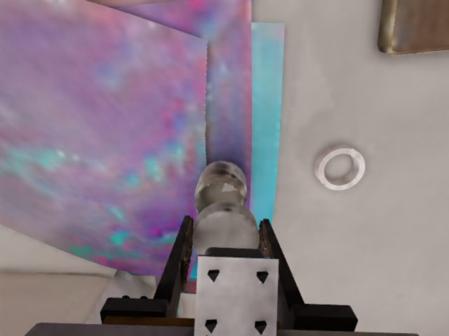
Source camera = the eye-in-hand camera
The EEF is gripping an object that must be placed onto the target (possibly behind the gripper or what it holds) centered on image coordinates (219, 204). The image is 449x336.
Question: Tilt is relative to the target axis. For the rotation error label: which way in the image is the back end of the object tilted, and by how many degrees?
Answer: Right, 3°
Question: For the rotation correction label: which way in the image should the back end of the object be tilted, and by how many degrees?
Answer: Left, 3°
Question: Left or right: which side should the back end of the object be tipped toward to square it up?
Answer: Left
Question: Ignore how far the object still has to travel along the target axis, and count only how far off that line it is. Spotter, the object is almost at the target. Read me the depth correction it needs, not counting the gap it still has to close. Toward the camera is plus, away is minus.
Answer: +3.3 mm
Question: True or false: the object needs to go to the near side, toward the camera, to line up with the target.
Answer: True
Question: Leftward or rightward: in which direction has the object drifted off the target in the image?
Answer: Rightward
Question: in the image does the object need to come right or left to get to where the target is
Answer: left
